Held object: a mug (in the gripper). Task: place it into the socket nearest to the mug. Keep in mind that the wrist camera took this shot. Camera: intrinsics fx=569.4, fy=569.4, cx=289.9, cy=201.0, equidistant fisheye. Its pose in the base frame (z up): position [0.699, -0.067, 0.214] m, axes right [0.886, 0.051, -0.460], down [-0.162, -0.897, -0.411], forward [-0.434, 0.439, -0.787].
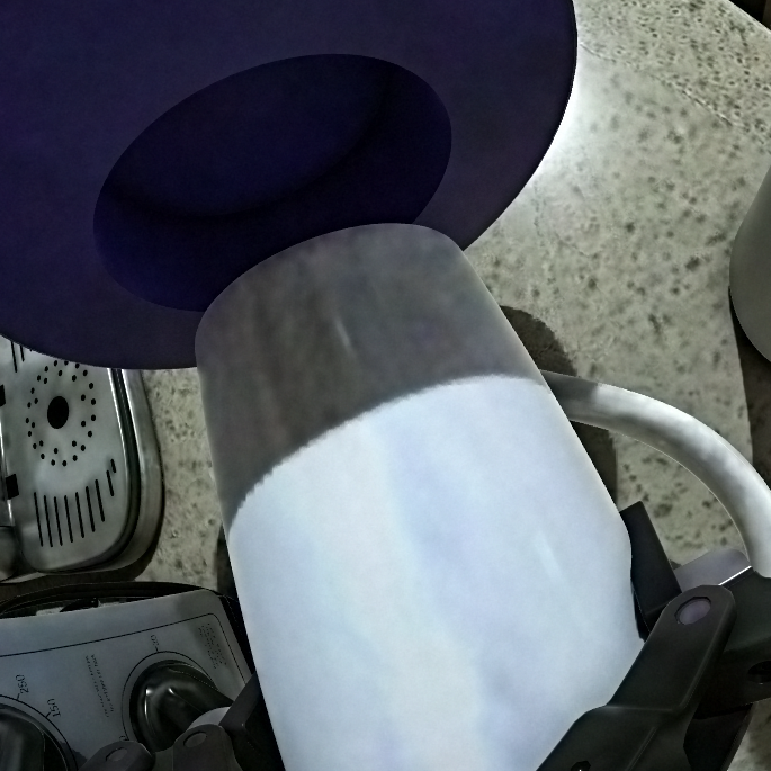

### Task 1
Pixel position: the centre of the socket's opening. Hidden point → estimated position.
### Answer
[284, 210]

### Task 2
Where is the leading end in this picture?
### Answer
[330, 306]

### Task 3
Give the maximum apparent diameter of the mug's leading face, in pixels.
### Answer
270 px

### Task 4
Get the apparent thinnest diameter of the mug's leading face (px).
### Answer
126 px

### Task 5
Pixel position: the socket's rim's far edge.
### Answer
[317, 287]

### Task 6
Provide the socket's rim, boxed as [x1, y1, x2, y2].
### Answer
[92, 54, 451, 311]

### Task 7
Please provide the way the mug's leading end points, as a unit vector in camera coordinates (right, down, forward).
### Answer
[-0.28, -0.74, 0.62]

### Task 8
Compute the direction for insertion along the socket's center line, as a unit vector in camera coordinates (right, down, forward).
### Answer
[-0.33, -0.75, 0.58]

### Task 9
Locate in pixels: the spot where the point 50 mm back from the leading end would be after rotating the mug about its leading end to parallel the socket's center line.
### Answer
[409, 488]

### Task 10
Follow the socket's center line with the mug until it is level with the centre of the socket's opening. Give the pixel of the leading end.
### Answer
[318, 278]

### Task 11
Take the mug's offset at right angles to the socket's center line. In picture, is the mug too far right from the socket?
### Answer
Yes

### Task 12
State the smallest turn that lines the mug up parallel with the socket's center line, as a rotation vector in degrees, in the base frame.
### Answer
[3, 1, 2]

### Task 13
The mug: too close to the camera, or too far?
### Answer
Too far

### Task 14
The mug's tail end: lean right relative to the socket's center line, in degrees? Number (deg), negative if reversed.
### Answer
-2

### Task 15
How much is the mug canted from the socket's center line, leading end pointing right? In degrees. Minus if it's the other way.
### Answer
2

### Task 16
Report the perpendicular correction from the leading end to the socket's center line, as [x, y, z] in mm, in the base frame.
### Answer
[7.6, 3.5, 33.9]

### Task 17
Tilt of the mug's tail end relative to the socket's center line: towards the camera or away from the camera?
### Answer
towards

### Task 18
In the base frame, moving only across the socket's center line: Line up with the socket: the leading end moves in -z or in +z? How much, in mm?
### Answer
+z, 33.9 mm
